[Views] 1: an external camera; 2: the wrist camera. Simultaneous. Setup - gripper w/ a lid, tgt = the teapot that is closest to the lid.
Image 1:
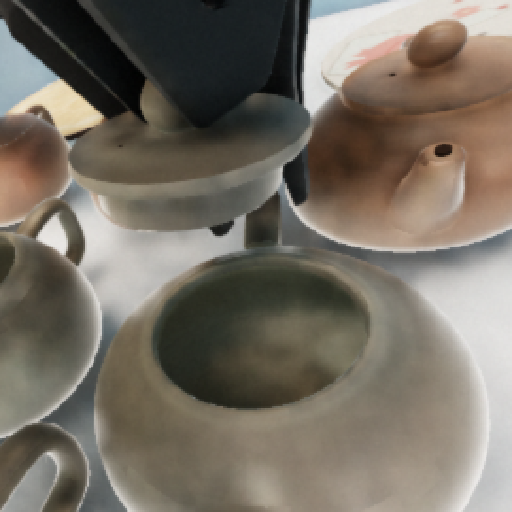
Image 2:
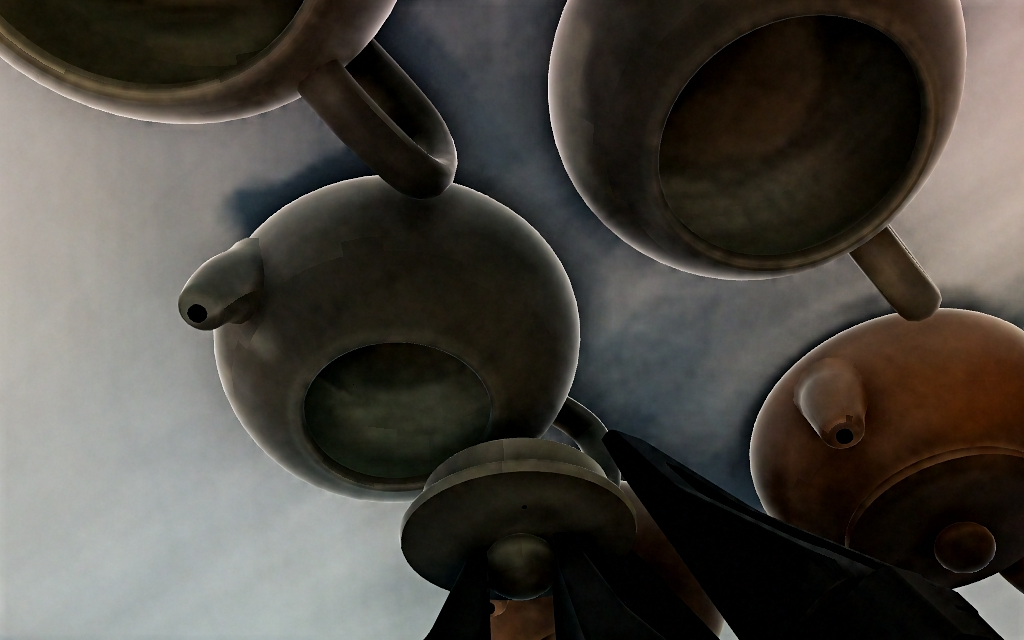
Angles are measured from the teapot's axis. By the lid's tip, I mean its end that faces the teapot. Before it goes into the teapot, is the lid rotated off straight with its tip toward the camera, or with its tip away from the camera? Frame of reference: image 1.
It's rotated with its tip toward the camera.
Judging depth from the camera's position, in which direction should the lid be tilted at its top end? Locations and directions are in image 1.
Toward the camera's position
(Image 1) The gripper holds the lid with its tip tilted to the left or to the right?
The tip is tilted to the left.
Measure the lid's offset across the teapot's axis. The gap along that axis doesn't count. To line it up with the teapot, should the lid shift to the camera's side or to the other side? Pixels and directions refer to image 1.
the camera's side
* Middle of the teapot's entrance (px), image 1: (250, 321)
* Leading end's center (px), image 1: (187, 185)
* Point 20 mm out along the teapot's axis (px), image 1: (238, 236)
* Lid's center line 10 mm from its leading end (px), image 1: (182, 133)
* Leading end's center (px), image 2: (515, 494)
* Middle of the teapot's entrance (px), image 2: (398, 419)
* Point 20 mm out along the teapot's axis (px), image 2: (395, 490)
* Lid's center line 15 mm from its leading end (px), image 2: (520, 562)
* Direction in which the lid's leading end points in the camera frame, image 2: [-0.05, -0.70, 0.71]
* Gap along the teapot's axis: 20 mm
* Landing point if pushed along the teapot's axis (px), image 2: (509, 424)
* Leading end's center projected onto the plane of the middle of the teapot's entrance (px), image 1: (204, 261)
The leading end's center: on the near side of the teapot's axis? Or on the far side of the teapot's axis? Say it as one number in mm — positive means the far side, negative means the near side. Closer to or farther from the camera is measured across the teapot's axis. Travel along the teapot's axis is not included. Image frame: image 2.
3
